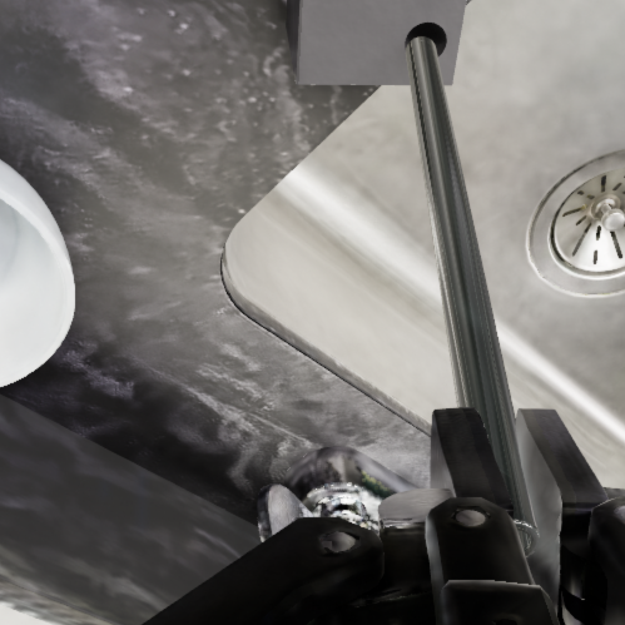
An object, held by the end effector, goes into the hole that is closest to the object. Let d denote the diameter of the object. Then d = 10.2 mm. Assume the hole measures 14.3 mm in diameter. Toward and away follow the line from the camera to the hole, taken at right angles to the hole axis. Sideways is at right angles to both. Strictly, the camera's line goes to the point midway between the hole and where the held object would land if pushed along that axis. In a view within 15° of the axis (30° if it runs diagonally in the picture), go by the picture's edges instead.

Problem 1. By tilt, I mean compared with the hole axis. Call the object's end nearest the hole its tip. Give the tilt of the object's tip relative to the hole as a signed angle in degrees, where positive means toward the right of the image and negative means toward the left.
+4°

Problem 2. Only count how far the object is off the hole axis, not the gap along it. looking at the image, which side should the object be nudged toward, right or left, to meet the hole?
right

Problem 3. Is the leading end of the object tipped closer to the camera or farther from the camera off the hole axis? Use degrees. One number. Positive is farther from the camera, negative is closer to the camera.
6

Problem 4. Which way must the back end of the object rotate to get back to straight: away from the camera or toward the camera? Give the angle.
Away from the camera, 6°

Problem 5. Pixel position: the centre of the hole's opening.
[425, 42]

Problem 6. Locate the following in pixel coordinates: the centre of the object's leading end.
[420, 51]

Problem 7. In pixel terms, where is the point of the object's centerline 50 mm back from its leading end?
[432, 115]

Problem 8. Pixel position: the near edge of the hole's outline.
[418, 24]

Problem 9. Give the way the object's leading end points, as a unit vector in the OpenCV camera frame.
[0.03, -0.62, 0.79]

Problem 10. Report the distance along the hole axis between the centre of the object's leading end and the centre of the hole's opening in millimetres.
6.1 mm

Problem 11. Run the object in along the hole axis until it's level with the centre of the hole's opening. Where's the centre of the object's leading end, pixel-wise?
[417, 43]
